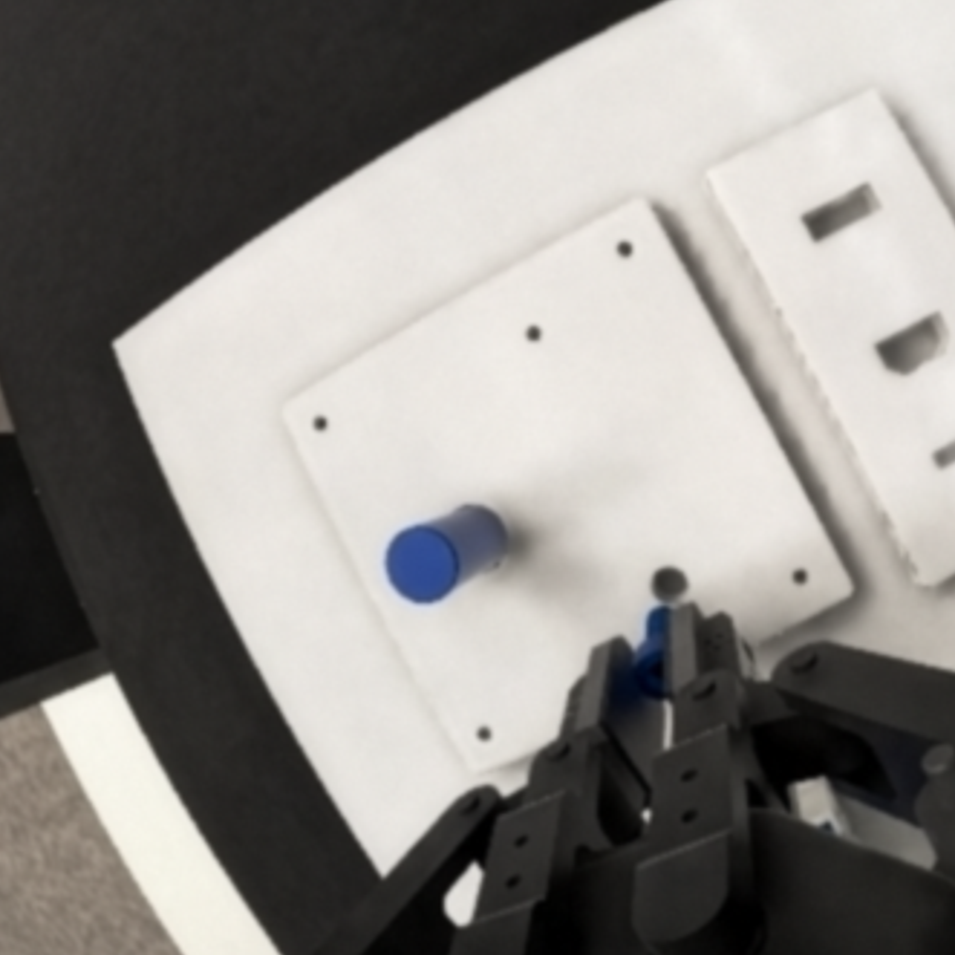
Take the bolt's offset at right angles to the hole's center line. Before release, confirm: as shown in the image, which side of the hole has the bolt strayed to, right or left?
Left
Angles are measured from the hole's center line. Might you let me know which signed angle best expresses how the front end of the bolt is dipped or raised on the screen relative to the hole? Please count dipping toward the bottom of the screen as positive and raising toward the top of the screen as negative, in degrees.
-12°
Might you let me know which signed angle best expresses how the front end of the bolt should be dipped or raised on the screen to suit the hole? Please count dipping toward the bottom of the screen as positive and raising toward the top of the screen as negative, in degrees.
+12°
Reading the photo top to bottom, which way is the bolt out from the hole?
Toward the bottom
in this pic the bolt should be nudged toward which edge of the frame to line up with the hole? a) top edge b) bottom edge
a
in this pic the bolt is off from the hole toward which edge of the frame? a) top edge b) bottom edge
b
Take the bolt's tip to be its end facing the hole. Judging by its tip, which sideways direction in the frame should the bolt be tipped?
Right
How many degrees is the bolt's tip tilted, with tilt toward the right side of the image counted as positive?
-3°
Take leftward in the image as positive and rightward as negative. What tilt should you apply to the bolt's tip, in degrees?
-3°
